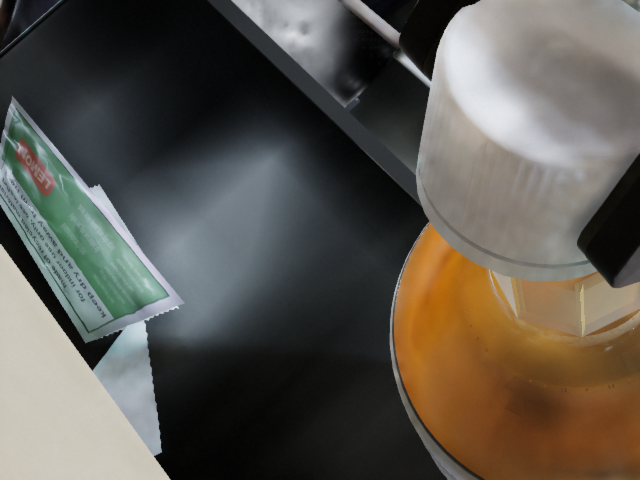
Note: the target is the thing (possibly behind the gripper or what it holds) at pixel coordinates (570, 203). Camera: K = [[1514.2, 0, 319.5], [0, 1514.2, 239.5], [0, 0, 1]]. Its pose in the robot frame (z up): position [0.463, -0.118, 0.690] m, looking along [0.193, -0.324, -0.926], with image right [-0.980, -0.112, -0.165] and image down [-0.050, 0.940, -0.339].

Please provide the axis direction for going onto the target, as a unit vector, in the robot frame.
[0.00, 0.00, -1.00]
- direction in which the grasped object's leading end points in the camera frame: [-0.06, 0.56, 0.83]
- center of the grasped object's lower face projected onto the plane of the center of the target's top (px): (532, 206)
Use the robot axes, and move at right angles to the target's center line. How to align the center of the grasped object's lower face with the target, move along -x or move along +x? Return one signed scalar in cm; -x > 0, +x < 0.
0.5
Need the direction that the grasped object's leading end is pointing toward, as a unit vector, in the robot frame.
[0.19, 0.26, -0.95]
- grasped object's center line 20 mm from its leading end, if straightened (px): (524, 125)
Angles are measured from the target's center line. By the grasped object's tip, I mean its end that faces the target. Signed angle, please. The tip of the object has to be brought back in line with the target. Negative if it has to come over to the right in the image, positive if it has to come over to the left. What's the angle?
-13°
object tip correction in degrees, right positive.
13
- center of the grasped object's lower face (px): (530, 186)
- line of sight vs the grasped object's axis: 38°
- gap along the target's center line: 0.7 cm
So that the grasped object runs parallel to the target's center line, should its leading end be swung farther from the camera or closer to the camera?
farther
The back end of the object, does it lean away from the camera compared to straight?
Yes
